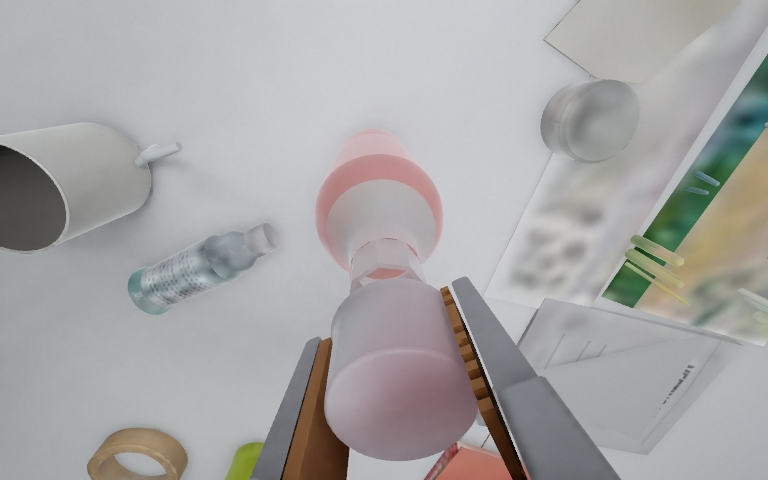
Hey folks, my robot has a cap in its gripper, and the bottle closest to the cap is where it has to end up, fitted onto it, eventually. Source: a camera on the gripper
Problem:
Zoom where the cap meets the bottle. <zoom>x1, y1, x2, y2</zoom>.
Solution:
<zoom>280, 220, 520, 460</zoom>
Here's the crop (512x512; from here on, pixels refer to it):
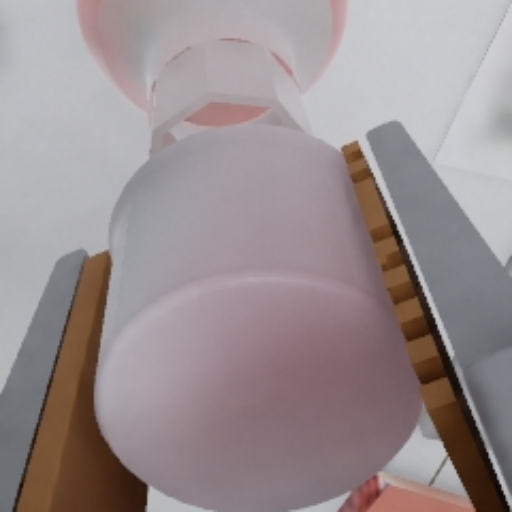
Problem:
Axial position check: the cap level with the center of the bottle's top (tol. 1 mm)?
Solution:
no
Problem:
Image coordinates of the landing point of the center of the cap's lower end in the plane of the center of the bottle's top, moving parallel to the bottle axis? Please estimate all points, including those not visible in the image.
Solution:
[235, 156]
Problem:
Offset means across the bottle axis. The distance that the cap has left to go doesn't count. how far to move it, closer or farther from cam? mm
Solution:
farther, 1.9 mm
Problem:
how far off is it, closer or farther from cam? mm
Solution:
closer, 1.9 mm
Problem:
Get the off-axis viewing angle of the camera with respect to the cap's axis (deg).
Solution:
39°
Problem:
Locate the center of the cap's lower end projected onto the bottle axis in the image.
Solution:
[240, 257]
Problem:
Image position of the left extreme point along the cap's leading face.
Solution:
[109, 257]
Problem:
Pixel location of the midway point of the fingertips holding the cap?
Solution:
[249, 246]
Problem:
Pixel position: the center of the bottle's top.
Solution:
[231, 168]
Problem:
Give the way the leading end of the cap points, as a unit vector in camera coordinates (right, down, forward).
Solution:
[-0.03, -0.40, 0.92]
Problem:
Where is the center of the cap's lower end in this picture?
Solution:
[246, 243]
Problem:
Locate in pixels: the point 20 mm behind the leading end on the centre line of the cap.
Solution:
[260, 386]
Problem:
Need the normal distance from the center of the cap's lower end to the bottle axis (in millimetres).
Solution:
2.0 mm
